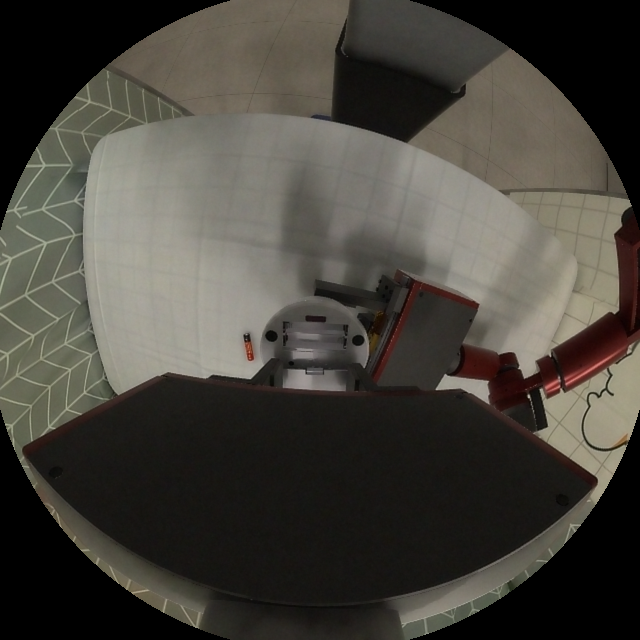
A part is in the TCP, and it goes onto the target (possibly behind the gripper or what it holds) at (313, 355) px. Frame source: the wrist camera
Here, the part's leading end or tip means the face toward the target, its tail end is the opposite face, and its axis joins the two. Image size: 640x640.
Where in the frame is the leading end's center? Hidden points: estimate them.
x=315, y=368
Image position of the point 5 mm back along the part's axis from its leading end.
x=314, y=372
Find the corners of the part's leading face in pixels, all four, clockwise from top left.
x=307, y=367, x=322, y=367, x=322, y=370, x=307, y=369
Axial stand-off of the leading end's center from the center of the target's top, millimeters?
4.8 mm
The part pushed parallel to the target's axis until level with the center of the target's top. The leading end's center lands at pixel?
x=315, y=365
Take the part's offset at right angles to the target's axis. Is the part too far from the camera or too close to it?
Too far from the camera, by 9.2 mm.
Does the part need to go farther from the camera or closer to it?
Closer to the camera, by 9.2 mm.
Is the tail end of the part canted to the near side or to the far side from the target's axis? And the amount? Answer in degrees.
Hard to tell from this view: somewhere between 13° to the near side and 14° to the far side. A closer look or another angle would help.
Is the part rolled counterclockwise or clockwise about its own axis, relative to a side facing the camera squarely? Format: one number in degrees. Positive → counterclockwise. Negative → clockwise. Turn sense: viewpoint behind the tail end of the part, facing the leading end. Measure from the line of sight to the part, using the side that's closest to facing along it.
3
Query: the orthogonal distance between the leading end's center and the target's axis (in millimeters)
9.4
